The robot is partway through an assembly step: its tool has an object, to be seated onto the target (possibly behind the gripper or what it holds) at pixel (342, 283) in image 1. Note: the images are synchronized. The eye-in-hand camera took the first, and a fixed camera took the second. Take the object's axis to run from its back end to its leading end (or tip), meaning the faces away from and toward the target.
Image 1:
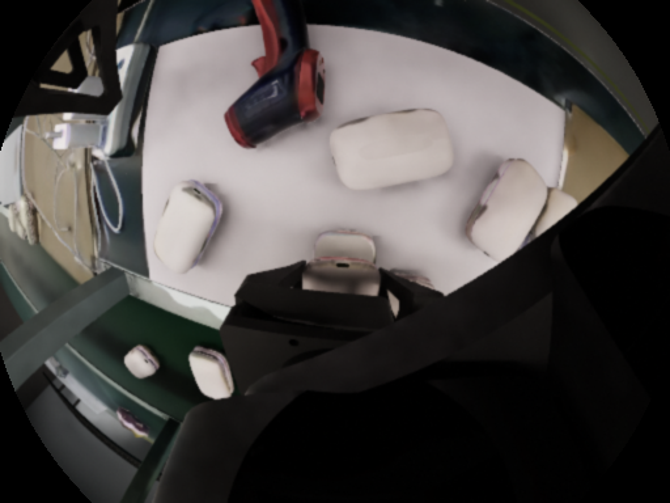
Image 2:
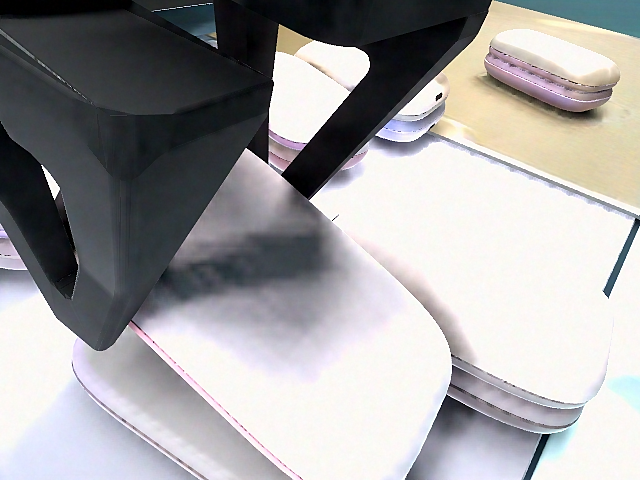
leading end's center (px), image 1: (339, 298)
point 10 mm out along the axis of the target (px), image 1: (341, 288)
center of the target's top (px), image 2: (252, 366)
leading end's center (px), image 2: (258, 303)
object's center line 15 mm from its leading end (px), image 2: (285, 268)
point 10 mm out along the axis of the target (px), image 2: (254, 341)
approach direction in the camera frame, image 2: [-0.14, 0.79, 0.60]
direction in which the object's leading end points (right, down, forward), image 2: [-0.46, 0.60, 0.66]
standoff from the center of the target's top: 24.8 mm
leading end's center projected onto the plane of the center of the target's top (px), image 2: (252, 369)
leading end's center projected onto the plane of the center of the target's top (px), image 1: (341, 284)
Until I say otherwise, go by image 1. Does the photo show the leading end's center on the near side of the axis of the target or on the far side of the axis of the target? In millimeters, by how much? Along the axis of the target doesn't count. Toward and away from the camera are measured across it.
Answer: far side, 0.7 mm
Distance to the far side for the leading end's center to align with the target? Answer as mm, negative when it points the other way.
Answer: -0.7
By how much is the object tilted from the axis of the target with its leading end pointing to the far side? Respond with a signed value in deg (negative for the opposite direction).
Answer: -22
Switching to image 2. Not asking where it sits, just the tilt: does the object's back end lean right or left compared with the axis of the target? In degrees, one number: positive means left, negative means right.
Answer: -19
